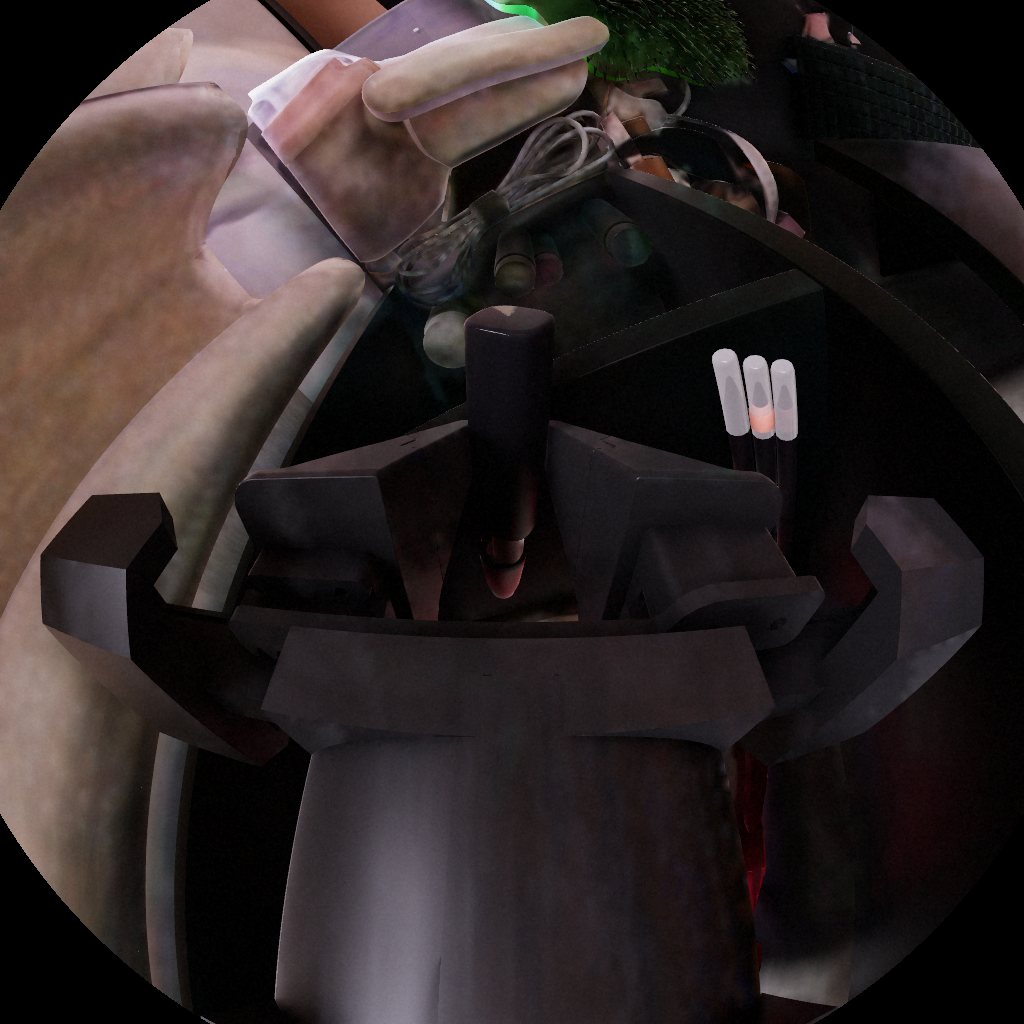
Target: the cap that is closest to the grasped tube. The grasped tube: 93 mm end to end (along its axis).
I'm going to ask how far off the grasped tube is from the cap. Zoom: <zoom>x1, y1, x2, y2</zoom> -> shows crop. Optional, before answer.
<zoom>460, 490, 570, 600</zoom>
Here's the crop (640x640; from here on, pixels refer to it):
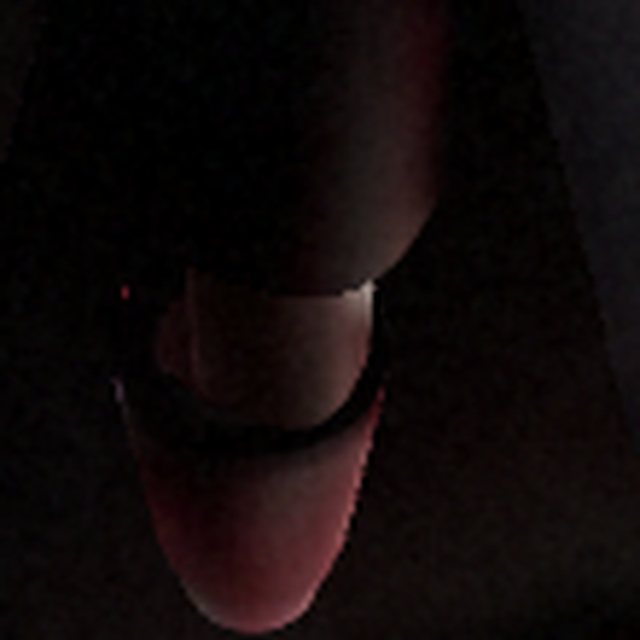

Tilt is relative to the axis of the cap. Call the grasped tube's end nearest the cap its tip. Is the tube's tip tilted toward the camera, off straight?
Yes.

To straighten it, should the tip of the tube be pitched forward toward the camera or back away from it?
The tip should be pitched back away from the camera.

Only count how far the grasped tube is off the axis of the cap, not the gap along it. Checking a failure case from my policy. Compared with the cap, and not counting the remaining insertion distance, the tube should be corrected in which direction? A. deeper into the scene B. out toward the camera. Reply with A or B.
A

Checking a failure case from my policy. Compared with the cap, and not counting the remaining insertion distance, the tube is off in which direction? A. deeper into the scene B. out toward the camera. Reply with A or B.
B

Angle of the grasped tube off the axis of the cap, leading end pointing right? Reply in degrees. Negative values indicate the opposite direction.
+1

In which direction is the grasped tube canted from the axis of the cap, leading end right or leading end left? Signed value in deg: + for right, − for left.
+1
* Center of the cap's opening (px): [250, 339]
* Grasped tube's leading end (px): [280, 367]
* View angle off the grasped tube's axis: 37°
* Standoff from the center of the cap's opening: 1.3 mm
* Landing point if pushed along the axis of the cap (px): [280, 377]
